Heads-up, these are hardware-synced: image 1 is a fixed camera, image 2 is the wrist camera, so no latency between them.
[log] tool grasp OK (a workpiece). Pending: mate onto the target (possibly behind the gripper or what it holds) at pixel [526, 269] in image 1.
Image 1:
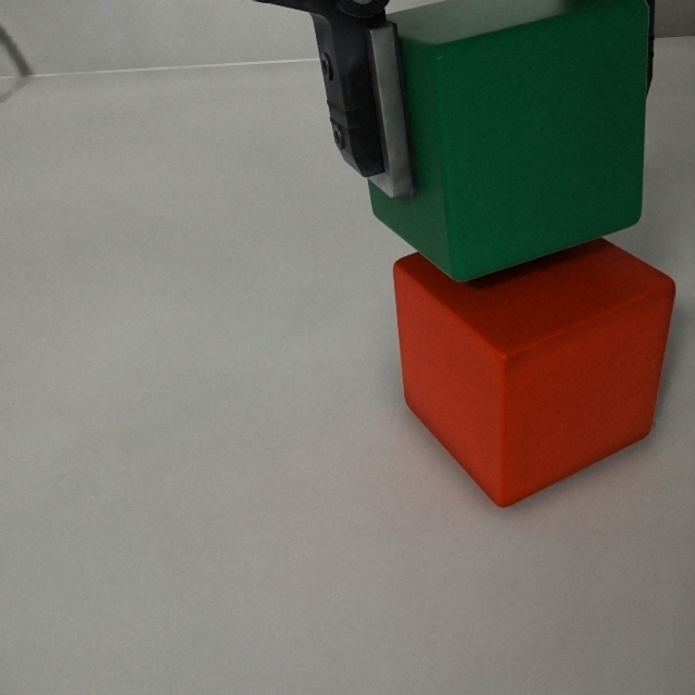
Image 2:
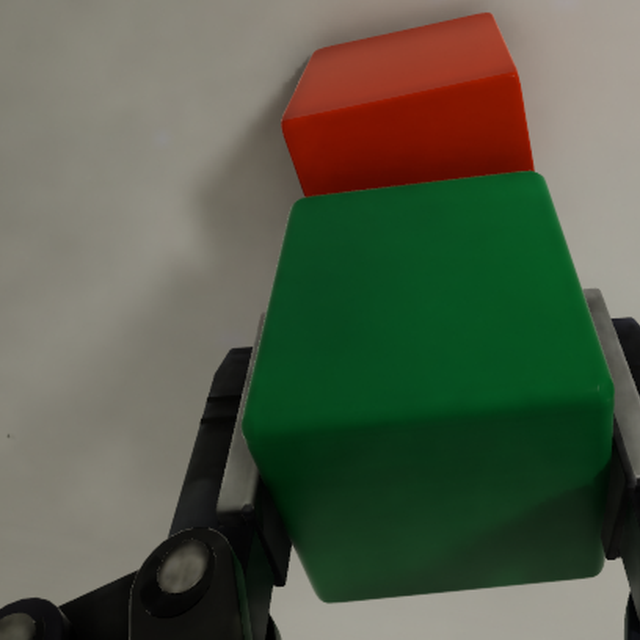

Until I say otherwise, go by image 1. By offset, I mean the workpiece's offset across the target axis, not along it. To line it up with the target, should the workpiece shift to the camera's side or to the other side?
the camera's side
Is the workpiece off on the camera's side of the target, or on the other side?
the other side
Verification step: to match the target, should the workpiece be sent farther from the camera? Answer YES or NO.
NO
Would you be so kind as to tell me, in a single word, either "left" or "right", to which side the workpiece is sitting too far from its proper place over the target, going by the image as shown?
left
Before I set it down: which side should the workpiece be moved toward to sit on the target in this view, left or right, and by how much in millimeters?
Right, 7.3 millimeters
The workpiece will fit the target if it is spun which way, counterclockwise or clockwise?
counterclockwise
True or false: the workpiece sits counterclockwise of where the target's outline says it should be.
False.
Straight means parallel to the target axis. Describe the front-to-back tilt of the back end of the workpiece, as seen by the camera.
Leaning away from the camera
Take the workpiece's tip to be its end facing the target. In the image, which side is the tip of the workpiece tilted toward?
Right
